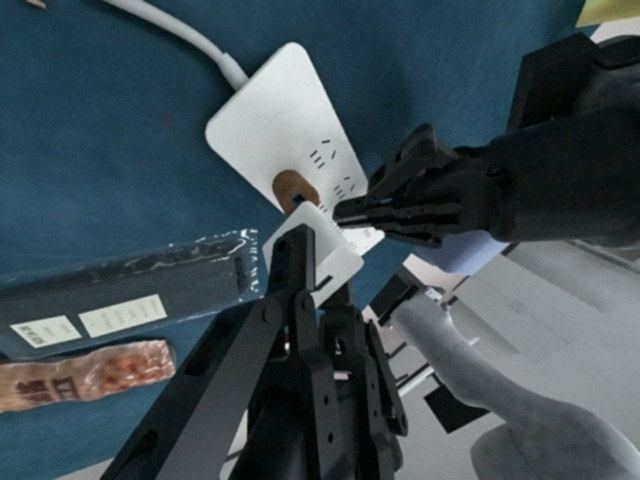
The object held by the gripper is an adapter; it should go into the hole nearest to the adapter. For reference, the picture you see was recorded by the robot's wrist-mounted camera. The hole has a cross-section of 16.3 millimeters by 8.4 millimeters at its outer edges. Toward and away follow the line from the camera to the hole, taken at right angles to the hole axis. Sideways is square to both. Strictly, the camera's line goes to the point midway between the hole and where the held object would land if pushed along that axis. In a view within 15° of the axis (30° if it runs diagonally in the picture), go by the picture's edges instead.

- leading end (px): (303, 207)
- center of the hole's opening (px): (301, 203)
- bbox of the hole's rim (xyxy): [291, 193, 311, 213]
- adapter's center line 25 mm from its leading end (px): (314, 224)
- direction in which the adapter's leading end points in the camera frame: [-0.38, -0.60, 0.70]
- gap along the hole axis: 2.0 mm
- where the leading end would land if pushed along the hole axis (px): (302, 206)
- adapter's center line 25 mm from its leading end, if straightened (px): (315, 224)
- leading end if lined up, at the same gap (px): (302, 204)
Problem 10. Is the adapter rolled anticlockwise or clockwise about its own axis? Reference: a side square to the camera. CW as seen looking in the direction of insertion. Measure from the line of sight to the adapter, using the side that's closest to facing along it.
anticlockwise
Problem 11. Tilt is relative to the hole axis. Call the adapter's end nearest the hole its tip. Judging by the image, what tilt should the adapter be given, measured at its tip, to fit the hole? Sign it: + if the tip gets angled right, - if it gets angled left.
-2°
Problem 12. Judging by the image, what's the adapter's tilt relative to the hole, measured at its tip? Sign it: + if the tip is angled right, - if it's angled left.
2°
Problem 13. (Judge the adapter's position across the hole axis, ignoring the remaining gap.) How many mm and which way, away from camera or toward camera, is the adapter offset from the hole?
2.4 mm away from the camera.
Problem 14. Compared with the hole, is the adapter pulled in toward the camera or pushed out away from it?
Pushed out
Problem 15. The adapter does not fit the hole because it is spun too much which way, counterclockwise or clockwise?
counterclockwise
